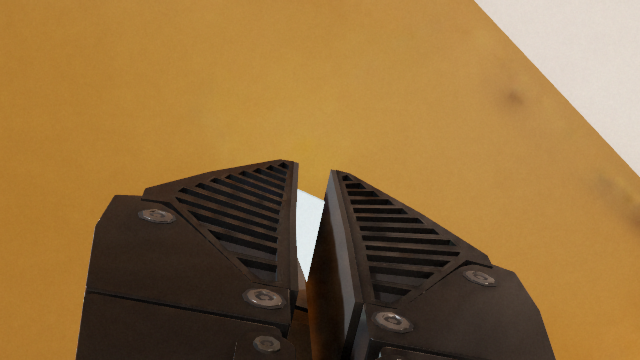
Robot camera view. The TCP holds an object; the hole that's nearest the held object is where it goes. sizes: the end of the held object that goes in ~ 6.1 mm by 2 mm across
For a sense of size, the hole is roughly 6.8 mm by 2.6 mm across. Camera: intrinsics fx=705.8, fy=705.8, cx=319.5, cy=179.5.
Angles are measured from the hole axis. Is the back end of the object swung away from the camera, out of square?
No

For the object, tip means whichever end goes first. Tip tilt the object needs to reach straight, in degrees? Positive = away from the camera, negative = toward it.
-4°

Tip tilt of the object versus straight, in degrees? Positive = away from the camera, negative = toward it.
+4°

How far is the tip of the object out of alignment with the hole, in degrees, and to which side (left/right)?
23 degrees, right

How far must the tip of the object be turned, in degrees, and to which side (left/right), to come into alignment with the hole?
23 degrees, left
